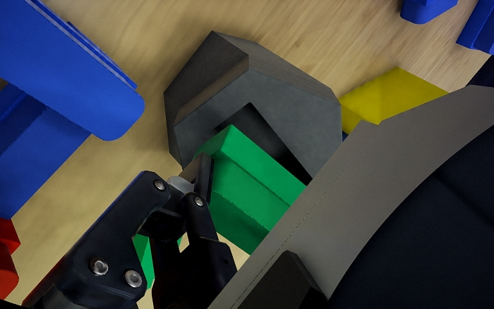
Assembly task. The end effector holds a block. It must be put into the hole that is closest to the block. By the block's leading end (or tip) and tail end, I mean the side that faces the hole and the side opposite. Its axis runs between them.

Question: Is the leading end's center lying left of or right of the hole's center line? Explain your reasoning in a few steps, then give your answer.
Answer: Leading end at [255, 170], hole at [261, 159]
Gap along the axis ≈ 13.5 mm
Pushed straight in, it lands at [255, 159]
Its miss has a component of 6.2 px left
Scale that way ≈ 1.68 px/mm
Offset = 6.2 / 1.68 = 3.7 mm
Answer: Left
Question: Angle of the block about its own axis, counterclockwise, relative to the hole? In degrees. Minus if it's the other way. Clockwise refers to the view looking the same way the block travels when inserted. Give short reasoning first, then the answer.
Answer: Across its leading end, its midline runs from [213, 136] to [294, 201]
Matched to the hole, that would run from [219, 133] to [288, 203]
So it's rolled about 8° counterclockwise
Answer: +8
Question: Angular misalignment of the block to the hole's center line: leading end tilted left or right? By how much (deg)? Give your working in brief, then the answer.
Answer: Leading end at [255, 170]
30 mm back along its center line: [241, 212]
If it were straight, that would be at [257, 198]
The difference has a component of 16.4 px left
At about 1.97 px/mm, that's 16.4 / 1.97 = 8.3 mm
Its tail end leans asin(8.3 / 30) = 16° that way, so its leading end points right
Answer: Right, 16°
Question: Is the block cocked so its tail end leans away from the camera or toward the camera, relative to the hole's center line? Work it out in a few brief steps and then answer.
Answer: Leading end at [255, 170]
30 mm back along its center line: [241, 212]
If it were straight, that would be at [257, 198]
The difference has a component of 16.1 px away from the camera
At about 1.66 px/mm, that's 16.1 / 1.66 = 9.7 mm
Its tail end leans asin(9.7 / 30) = 19° that way, so its leading end points toward the camera
Answer: Away
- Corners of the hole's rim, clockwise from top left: [204, 135], [250, 101], [315, 182], [271, 210]
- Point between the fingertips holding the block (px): [243, 199]
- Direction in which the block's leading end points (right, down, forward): [0.25, -0.70, 0.66]
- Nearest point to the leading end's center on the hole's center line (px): [262, 170]
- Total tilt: 25°
